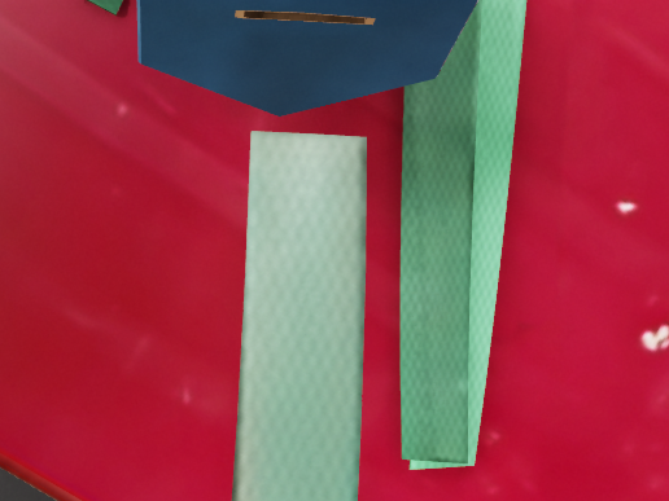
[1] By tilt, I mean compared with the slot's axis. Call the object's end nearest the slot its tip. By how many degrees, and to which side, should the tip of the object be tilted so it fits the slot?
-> 6.3° to the left
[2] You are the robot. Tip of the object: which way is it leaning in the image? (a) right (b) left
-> a
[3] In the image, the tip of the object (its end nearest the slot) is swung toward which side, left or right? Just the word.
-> right
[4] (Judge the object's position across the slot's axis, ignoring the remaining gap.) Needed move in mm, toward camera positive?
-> 1.7 mm
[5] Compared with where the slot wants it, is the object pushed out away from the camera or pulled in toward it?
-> Pushed out
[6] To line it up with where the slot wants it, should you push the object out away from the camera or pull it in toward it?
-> Pull in
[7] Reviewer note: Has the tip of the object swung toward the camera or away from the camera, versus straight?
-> The tip has swung 8.3° toward the camera.
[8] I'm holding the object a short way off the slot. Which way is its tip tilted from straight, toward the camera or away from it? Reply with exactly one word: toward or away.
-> toward
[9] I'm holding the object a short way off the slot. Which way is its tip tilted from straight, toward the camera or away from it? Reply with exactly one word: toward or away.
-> toward
